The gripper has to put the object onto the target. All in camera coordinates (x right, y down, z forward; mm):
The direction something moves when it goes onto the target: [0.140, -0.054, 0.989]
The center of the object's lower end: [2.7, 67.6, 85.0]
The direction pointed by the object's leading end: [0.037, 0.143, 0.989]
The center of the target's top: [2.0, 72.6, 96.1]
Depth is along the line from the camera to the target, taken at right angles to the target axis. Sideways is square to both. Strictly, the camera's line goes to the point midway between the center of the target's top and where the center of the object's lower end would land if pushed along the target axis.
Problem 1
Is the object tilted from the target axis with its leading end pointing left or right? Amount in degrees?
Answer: 4° left
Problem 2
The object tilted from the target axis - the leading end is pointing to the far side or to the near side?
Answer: Far side
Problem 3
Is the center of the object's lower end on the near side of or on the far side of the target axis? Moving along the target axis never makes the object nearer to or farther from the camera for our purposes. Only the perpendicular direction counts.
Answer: Near side
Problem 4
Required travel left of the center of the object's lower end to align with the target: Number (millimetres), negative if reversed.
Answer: +1.5
